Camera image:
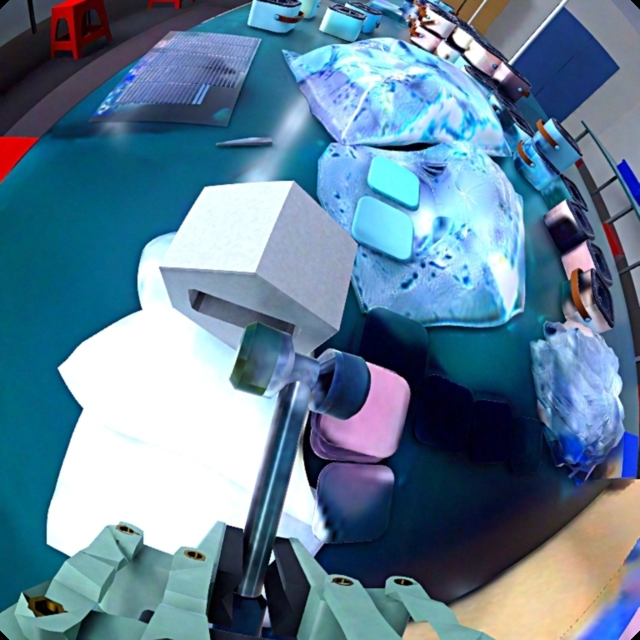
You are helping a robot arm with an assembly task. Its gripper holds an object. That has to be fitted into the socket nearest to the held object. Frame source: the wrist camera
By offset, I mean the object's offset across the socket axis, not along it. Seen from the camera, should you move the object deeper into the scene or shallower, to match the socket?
Deeper
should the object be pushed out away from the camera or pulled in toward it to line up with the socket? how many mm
pushed out away from the camera, 17 mm
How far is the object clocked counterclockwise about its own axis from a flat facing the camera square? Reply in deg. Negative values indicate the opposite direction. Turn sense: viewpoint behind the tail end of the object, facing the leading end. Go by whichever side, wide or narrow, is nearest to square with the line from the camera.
-15
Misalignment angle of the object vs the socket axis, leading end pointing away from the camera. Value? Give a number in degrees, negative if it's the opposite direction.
-1
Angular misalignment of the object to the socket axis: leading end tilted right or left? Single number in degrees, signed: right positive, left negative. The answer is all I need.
0
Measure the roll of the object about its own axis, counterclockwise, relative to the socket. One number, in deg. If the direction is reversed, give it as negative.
-3
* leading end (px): [308, 340]
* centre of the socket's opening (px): [242, 318]
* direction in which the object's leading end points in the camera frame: [0.23, -0.90, 0.37]
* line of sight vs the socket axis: 71°
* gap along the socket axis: 7 mm
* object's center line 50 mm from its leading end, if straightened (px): [279, 452]
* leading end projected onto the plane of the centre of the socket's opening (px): [312, 326]
